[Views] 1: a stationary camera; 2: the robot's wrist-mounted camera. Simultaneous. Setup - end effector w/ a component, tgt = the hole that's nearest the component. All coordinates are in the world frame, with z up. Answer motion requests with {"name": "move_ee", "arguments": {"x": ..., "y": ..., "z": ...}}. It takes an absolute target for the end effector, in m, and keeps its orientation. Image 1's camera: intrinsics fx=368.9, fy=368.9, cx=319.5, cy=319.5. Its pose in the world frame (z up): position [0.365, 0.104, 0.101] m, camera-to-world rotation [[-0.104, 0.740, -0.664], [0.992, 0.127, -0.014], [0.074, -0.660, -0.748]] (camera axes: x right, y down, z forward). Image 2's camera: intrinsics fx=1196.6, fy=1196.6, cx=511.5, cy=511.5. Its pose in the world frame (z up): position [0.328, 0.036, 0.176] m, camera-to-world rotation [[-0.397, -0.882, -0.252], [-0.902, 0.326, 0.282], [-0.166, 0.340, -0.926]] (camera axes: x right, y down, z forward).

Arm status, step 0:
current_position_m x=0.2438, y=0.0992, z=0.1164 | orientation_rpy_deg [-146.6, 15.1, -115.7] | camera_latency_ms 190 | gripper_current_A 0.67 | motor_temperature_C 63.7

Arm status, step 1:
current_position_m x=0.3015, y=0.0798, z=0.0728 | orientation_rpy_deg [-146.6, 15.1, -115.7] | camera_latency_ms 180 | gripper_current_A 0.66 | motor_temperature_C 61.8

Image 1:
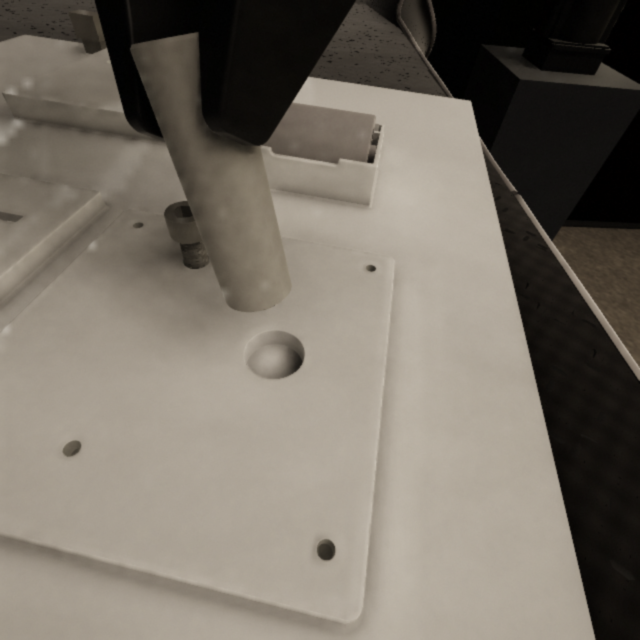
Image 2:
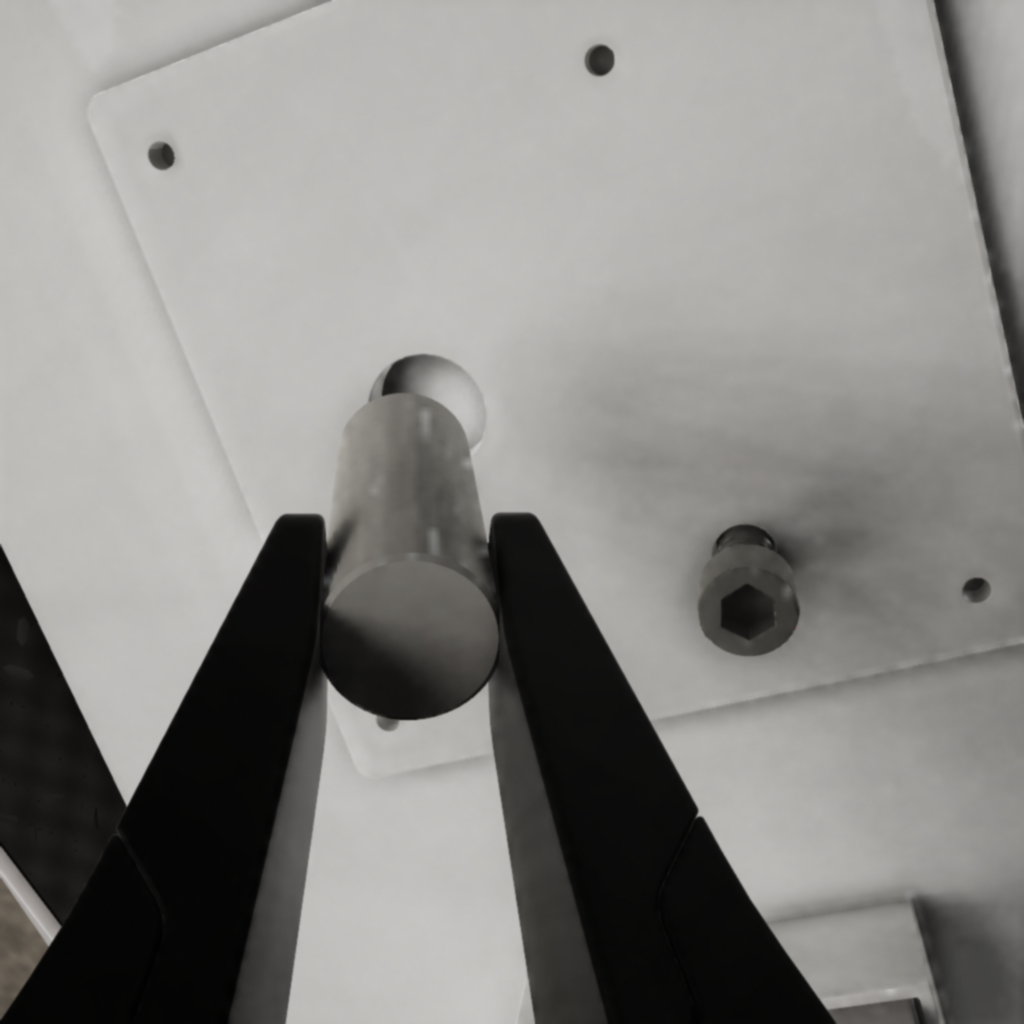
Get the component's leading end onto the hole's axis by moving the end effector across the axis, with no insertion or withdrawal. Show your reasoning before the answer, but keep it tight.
Now at x=0.3015, y=0.0798, z=0.0728
Move by x=-0.0003, y=0.0032, z=0.0000
x: 0.3015 - 0.0003 = 0.3012
y: 0.0798 + 0.0032 = 0.0830
z: 0.0728 + 0.0000 = 0.0728
=> {"name": "move_ee", "arguments": {"x": 0.3012, "y": 0.0830, "z": 0.0728}}

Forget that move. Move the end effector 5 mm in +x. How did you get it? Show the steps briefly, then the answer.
Now at x=0.3015, y=0.0798, z=0.0728
Move by x=0.0050, y=0.0000, z=0.0000
x: 0.3015 + 0.0050 = 0.3065
y: 0.0798 + 0.0000 = 0.0798
z: 0.0728 + 0.0000 = 0.0728
=> {"name": "move_ee", "arguments": {"x": 0.3065, "y": 0.0798, "z": 0.0728}}

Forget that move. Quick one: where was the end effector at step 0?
x=0.2438, y=0.0992, z=0.1164

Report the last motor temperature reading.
61.8 C
